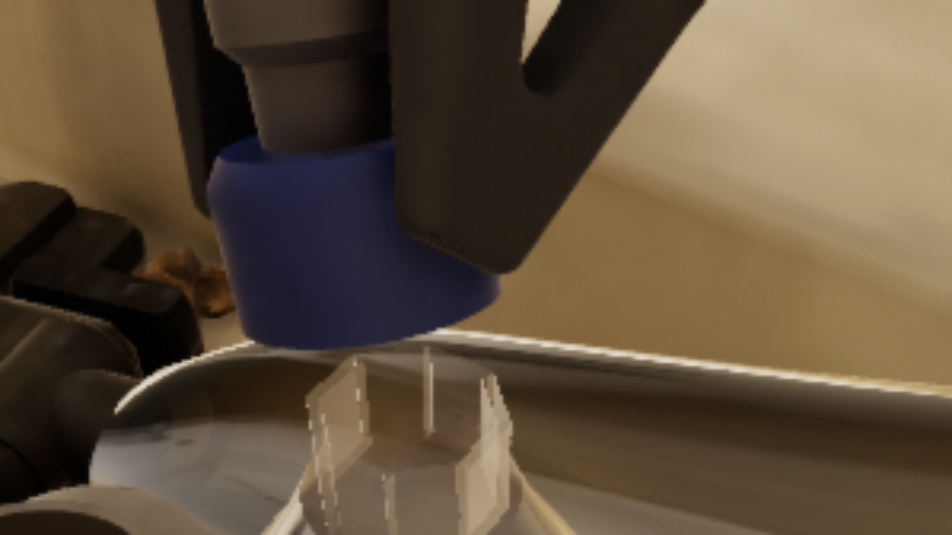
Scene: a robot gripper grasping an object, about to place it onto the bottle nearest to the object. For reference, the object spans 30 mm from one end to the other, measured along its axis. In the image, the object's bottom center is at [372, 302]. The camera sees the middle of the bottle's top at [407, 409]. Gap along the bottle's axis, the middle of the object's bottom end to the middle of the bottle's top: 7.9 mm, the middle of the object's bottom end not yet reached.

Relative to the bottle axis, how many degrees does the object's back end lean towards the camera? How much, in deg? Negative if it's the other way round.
-19.9
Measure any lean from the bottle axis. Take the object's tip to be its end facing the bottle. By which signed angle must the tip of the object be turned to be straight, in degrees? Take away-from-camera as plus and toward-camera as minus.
+19.9°
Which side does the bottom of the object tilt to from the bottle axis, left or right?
Right
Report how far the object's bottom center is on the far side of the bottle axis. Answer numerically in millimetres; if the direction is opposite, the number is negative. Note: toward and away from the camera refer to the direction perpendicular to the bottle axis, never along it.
7
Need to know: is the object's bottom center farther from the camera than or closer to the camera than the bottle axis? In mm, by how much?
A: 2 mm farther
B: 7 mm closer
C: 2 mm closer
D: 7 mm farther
D
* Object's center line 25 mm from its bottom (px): [318, 29]
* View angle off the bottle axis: 48.4°
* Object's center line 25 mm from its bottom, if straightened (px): [352, 55]
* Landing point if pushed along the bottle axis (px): [377, 363]
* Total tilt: 21.0°
